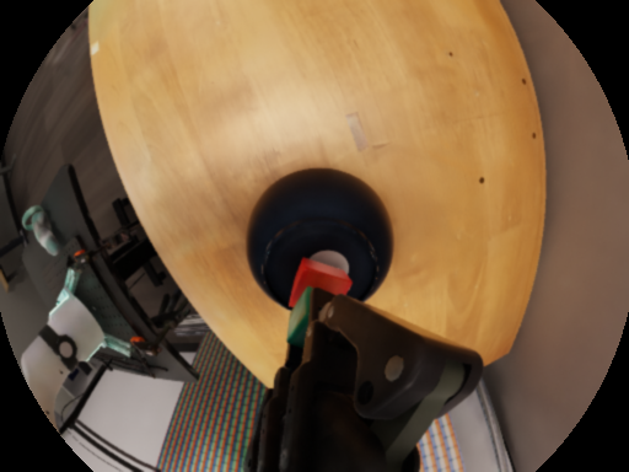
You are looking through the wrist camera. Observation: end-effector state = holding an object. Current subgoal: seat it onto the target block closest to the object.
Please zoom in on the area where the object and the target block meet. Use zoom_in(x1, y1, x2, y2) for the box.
zoom_in(250, 210, 380, 340)
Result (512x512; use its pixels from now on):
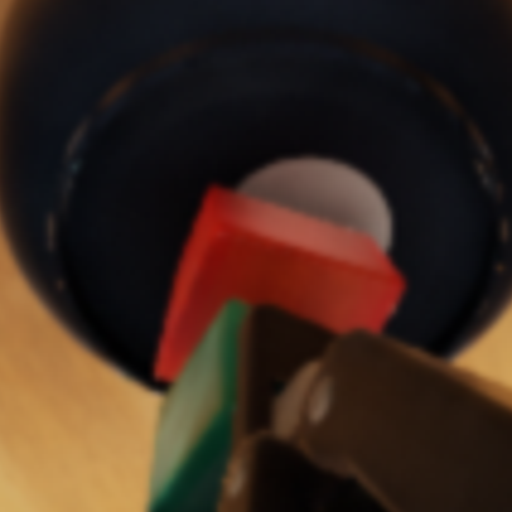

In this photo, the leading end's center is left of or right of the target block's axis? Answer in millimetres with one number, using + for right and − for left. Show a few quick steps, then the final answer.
Leading end at (259,381), target block at (275,336)
Gap along the axis ≈ 15.7 mm
Pushed straight on, it lands at (260,327)
Its miss has a component of 14.9 px left
Scale that way ≈ 5.17 px/mm
Offset = 14.9 / 5.17 = 2.9 mm
Answer: -2.9

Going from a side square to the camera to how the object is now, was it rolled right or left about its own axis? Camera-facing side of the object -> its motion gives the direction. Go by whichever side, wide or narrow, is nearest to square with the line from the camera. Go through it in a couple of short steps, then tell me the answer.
Across its leading end, its midline runs from (190,352) to (324,408)
Square to the camera, that would run from (182,383) to (336,378)
So it's rolled about 31° right
Answer: Right

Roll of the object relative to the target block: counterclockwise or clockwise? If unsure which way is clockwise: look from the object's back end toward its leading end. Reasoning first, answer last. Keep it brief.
Across its leading end, its midline runs from (190,352) to (324,408)
Matched to the target block, that would run from (186,360) to (330,400)
So it's rolled about 9° clockwise
Answer: Clockwise

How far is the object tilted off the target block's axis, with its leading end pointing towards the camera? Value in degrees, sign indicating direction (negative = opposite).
-4

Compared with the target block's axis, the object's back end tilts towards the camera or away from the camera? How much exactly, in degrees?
Towards, 4°

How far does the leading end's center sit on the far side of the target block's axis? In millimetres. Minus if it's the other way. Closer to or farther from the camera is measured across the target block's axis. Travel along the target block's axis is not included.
-2.4

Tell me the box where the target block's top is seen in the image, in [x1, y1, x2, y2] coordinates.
[152, 226, 408, 427]

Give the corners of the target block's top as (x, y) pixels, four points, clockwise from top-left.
(215,226), (408,286), (326,427), (152,379)

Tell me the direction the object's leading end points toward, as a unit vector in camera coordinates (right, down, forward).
[-0.02, -0.34, 0.94]

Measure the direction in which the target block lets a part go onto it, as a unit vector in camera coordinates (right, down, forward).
[0.02, -0.41, 0.91]
